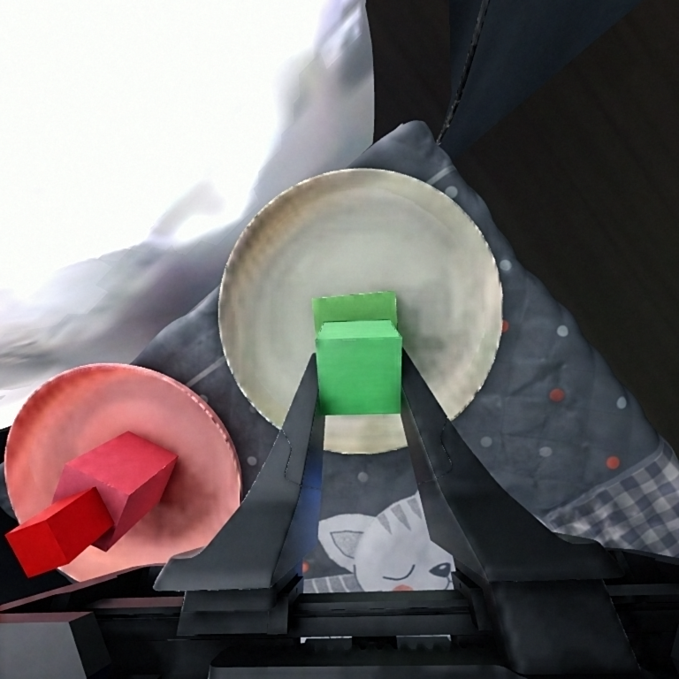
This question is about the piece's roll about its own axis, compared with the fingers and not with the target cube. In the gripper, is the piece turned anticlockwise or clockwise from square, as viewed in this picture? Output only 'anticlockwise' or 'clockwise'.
clockwise
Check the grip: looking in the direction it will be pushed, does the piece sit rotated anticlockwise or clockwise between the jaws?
It sits rotated clockwise between the jaws.
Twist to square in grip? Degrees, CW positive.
-3°
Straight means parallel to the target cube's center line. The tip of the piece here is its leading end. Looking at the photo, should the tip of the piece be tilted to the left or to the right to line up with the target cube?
To the right.
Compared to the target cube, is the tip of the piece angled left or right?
Left.
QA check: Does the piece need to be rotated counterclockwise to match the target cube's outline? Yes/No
Yes
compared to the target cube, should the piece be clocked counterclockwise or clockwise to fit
counterclockwise
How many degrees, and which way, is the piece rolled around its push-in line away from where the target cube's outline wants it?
3° clockwise.
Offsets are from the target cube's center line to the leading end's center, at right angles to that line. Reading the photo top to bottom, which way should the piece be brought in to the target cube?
Toward the top
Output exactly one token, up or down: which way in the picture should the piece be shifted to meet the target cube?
up
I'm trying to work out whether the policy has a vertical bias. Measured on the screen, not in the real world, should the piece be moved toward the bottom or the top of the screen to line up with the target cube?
Top
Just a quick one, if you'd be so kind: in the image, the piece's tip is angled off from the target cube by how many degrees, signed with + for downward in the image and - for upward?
-10°
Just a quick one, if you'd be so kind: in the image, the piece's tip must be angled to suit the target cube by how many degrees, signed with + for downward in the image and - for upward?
+10°
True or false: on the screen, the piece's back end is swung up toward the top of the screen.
False
